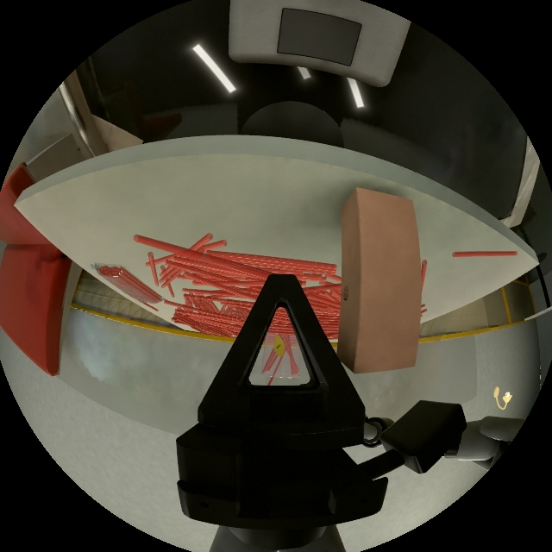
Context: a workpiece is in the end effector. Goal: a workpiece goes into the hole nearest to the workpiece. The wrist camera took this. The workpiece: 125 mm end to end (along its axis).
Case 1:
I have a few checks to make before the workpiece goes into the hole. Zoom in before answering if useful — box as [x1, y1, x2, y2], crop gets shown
[230, 230, 380, 380]
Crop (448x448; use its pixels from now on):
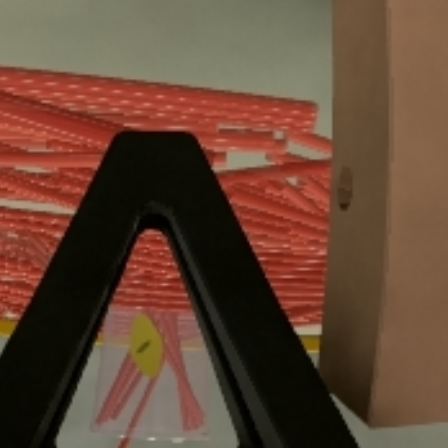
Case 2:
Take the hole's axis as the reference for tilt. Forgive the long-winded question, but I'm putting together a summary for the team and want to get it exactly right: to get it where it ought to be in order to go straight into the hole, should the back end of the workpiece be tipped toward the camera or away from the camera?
Toward
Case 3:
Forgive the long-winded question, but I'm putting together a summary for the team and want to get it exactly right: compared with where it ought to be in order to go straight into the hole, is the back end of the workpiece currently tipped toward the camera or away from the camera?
Away
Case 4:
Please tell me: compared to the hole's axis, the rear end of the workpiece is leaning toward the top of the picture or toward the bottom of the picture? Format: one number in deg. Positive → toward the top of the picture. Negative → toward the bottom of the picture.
12
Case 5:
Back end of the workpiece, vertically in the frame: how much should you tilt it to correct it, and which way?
12°, down
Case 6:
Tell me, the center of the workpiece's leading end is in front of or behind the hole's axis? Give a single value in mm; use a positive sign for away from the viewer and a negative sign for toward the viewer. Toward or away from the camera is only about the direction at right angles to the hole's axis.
1.6
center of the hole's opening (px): [344, 188]
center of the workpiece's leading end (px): [212, 165]
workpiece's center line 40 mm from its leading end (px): [10, 107]
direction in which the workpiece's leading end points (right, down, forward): [0.96, 0.27, -0.11]
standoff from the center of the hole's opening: 25.5 mm
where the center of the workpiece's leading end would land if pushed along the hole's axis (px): [342, 173]
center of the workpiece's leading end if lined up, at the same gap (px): [212, 181]
